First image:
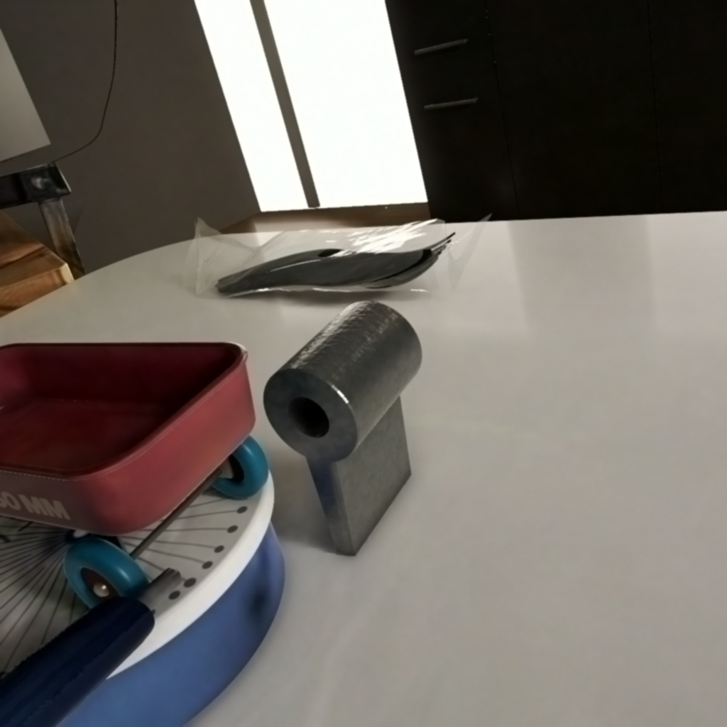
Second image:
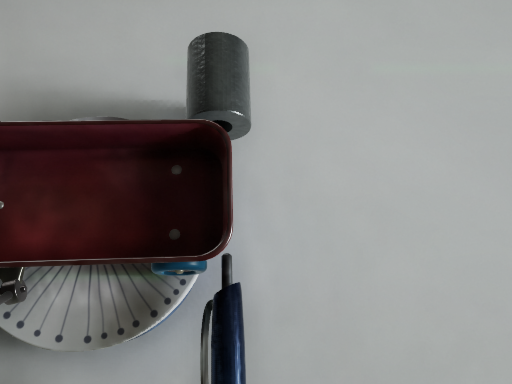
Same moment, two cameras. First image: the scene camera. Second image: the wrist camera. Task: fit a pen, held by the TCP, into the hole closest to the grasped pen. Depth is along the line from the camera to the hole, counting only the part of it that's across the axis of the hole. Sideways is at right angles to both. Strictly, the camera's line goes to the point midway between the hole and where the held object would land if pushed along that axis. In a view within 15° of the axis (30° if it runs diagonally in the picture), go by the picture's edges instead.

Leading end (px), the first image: (177, 573)
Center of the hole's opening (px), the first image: (308, 417)
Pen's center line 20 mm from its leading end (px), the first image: (98, 641)
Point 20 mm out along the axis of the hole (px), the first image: (264, 465)
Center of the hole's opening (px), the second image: (218, 127)
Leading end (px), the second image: (226, 253)
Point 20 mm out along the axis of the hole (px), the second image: (218, 170)
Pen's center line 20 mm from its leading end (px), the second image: (227, 306)
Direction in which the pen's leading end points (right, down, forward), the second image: [-0.05, -0.89, 0.45]
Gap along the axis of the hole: 54 mm
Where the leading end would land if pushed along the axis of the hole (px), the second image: (225, 127)
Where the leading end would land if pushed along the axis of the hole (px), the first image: (318, 419)
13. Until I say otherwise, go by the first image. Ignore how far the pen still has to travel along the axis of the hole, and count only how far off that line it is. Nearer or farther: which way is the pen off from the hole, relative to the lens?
Nearer
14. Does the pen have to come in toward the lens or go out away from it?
out
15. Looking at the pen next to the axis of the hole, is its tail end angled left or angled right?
Left
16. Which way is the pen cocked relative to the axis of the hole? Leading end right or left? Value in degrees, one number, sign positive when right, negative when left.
6
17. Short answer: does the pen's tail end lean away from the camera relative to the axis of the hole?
No
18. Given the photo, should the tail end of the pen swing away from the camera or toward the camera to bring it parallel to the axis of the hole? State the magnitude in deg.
5 deg away
